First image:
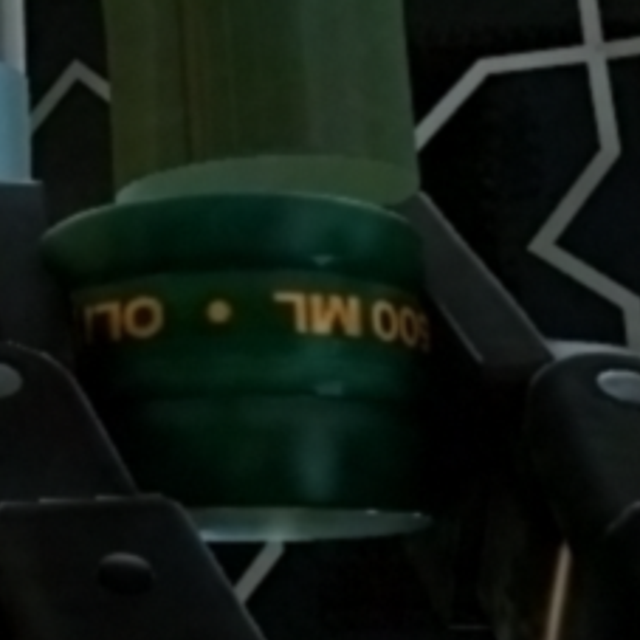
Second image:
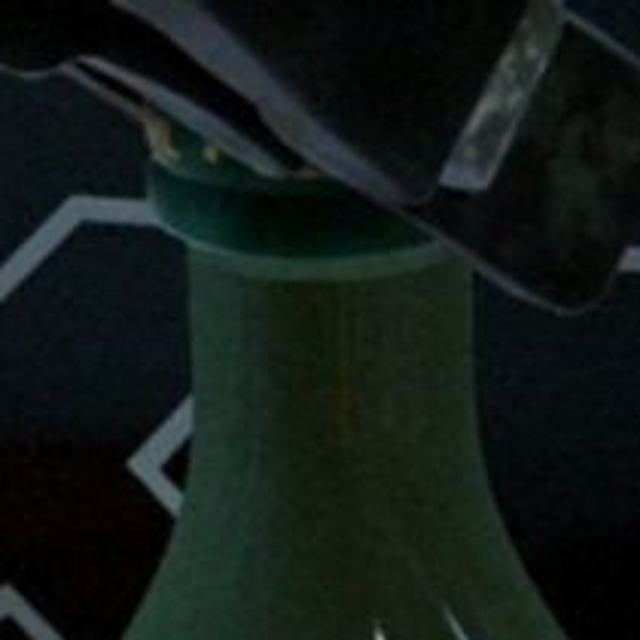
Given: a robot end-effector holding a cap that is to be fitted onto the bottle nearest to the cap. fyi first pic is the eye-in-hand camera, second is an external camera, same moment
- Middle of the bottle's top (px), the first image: (265, 194)
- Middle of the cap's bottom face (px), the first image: (224, 235)
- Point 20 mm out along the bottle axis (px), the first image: (284, 434)
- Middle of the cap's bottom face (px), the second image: (326, 210)
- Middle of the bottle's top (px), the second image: (328, 238)
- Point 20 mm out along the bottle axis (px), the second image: (321, 19)
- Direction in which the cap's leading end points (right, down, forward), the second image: [0.06, 0.93, 0.37]
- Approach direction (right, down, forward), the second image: [0.06, 0.93, 0.36]
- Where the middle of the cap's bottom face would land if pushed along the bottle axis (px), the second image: (327, 257)
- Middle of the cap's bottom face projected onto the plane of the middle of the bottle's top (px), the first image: (221, 184)

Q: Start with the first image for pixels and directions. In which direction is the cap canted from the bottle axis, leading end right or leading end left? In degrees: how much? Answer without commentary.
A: Right, 1.0°

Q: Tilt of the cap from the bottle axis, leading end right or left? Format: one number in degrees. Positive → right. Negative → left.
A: 1.0

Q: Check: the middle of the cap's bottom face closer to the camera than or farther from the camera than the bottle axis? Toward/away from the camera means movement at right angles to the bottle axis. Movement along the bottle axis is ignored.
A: Closer

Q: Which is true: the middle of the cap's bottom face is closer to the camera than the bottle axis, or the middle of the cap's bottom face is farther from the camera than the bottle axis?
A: Closer
